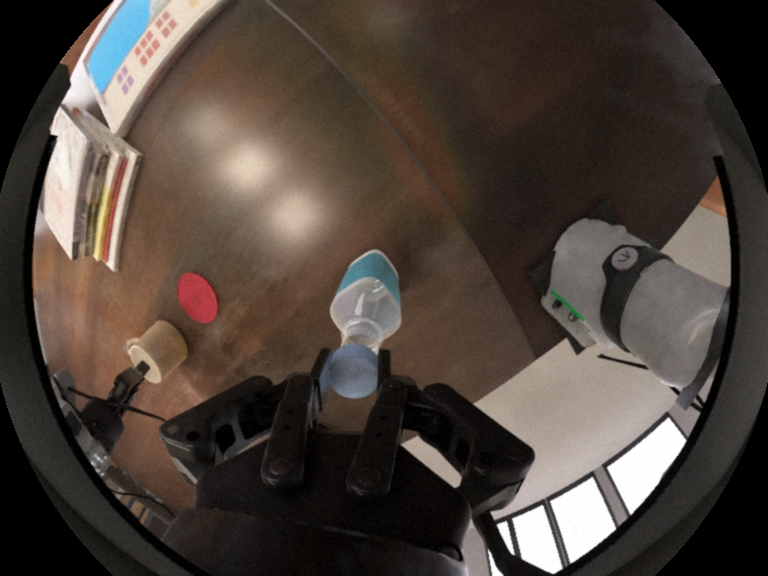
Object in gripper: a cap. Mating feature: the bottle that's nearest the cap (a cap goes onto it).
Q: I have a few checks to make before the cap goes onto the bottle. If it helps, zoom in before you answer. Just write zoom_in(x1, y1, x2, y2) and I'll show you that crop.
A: zoom_in(290, 300, 410, 420)
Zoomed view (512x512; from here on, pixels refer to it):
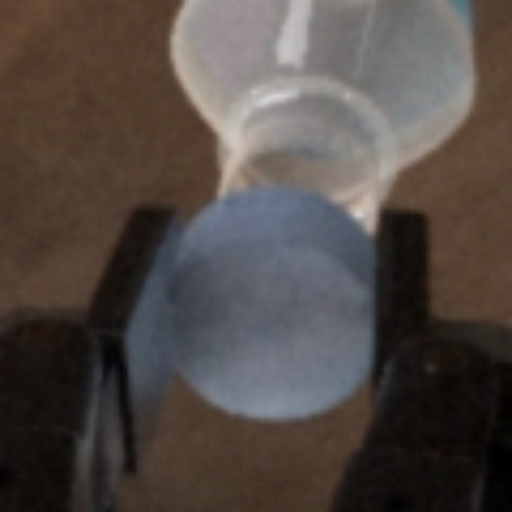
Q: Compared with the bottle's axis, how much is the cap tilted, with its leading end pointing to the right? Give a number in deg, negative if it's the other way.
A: 0
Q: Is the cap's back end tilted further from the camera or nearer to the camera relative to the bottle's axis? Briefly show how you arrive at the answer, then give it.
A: Leading end at (278, 279)
10 mm back along its center line: (273, 312)
If it were straight, that would be at (270, 324)
The difference has a component of 11.0 px nearer to the camera
At about 5.27 px/mm, that's 11.0 / 5.27 = 2.1 mm
Its back end leans asin(2.1 / 10) = 12° that way, so its leading end points further from the camera
Answer: Nearer
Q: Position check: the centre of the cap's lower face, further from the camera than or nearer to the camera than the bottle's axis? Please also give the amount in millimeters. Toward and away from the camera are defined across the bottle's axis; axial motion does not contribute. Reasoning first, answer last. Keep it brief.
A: Leading end at (278, 279), bottle at (298, 209)
Gap along the axis ≈ 24.1 mm
Pushed straight on, it lands at (295, 187)
Its miss has a component of 20.8 px nearer to the camera
Scale that way ≈ 4.89 px/mm
Offset = 20.8 / 4.89 = 4.3 mm
Answer: 4.3 mm nearer
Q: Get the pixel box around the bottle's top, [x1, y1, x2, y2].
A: [219, 141, 378, 272]
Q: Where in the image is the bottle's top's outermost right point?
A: (378, 223)
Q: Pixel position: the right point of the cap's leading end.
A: (382, 297)
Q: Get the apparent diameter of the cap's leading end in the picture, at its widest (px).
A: 211
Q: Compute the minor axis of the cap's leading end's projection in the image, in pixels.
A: 183
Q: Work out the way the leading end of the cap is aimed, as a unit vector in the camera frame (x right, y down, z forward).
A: [-0.02, -0.19, 0.98]
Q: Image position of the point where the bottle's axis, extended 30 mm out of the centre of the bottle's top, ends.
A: (277, 328)
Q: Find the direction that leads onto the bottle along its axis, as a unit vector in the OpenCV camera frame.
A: [0.02, -0.39, 0.92]
